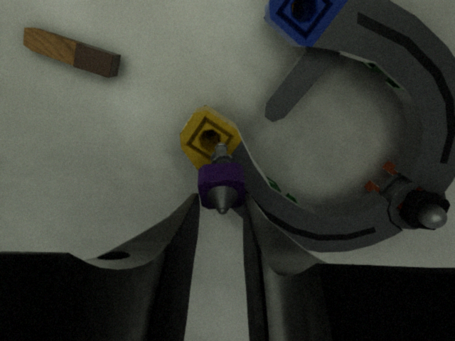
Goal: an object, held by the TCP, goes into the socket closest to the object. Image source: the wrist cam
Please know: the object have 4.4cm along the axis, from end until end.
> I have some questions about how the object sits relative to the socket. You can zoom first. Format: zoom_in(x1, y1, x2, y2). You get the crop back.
zoom_in(170, 100, 270, 200)
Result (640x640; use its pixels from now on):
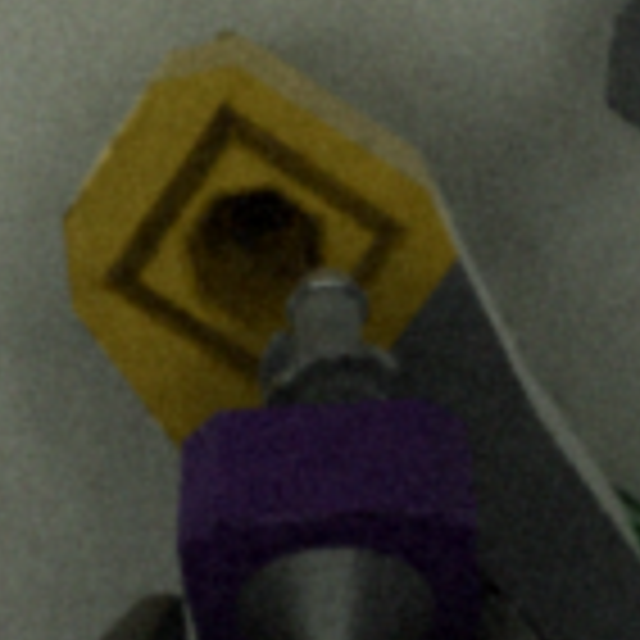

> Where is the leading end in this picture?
[326, 288]

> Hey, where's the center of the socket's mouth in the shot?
[256, 258]

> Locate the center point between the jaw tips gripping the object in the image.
[341, 578]

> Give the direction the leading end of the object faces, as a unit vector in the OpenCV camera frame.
[-0.03, -0.74, 0.67]

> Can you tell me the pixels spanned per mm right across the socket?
11.1

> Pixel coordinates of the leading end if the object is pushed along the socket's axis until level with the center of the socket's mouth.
[326, 252]

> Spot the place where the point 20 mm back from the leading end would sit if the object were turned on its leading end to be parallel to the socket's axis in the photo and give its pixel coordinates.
[327, 364]

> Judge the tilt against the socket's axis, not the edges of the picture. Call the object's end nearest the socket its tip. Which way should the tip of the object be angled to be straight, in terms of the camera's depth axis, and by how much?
Away from the camera, 26°

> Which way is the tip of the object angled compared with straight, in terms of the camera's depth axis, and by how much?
Toward the camera, 26°

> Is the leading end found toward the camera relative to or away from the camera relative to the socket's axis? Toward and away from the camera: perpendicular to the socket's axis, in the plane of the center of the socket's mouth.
Toward

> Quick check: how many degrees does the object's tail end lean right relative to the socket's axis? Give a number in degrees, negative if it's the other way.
3

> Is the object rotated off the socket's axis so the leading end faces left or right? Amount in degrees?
3 degrees left
